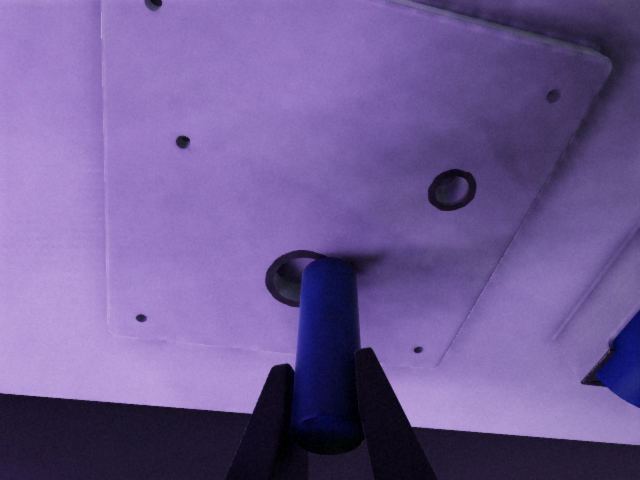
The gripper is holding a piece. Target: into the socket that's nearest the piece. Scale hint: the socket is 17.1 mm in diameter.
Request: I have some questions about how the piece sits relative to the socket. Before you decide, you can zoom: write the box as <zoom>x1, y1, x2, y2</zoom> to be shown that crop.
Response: <zoom>200, 200, 480, 480</zoom>
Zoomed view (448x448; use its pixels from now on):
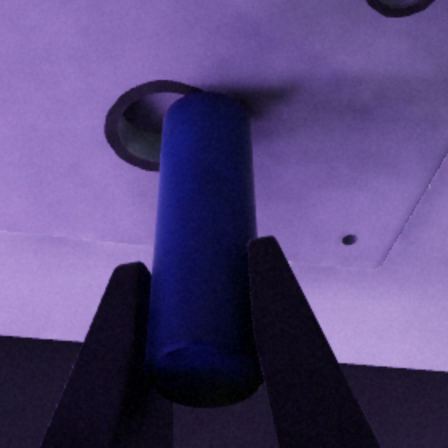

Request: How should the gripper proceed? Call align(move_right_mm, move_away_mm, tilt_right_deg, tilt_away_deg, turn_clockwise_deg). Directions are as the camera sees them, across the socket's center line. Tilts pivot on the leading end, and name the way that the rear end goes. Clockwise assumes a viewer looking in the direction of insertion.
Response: align(-7.7, 2.0, 5, 0, 0)
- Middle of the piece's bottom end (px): (207, 123)
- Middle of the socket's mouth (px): (164, 128)
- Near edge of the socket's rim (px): (160, 92)
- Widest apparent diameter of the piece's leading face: 88 px
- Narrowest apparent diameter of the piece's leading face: 65 px
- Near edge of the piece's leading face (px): (204, 89)
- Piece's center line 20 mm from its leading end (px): (205, 207)
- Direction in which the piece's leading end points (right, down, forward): [0.03, -0.61, 0.79]
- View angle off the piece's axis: 41.7°
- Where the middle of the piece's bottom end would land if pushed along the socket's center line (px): (206, 116)
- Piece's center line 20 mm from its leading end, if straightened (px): (217, 206)
